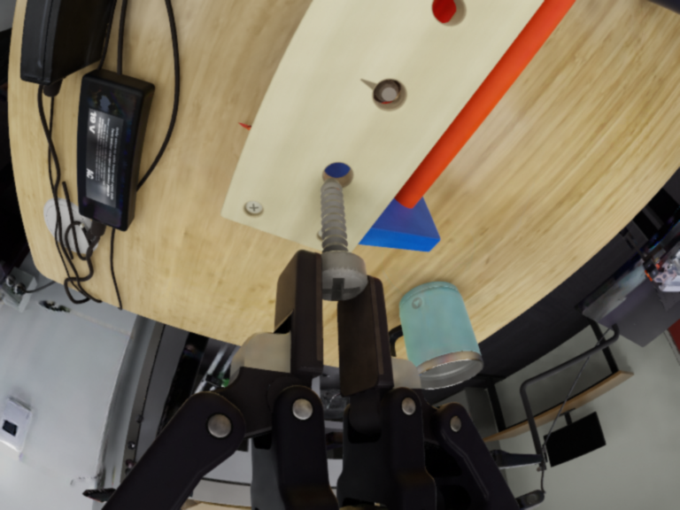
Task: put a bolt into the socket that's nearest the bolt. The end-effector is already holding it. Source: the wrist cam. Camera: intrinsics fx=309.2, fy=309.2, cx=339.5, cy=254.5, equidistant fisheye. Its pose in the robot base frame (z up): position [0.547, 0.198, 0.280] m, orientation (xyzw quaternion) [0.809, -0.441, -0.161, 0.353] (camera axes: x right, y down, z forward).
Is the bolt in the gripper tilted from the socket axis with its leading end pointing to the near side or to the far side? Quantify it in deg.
Near side, 10 degrees
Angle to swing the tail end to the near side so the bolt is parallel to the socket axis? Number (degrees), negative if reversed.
10
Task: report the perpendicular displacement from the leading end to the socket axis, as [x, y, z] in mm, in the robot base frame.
[3.1, -1.5, 0.0]
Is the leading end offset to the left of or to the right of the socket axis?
Left
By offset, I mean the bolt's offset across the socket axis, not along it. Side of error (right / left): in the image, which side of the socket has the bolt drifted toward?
Left
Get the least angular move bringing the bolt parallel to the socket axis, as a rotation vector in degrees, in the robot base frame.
[-6, 8, 0]
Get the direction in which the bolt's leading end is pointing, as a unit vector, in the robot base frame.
[0.13, 0.10, -0.99]
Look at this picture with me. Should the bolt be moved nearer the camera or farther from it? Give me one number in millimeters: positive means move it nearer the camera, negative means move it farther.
+2 mm
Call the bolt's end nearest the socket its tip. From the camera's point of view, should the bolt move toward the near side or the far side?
Toward the near side.
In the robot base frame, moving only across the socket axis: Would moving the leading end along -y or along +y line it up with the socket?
-y
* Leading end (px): [331, 182]
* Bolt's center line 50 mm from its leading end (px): [337, 289]
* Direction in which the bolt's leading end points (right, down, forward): [-0.06, -0.82, 0.57]
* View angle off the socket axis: 31 degrees
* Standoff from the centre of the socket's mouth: 3 mm
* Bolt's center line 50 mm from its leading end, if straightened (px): [336, 274]
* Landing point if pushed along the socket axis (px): [330, 179]
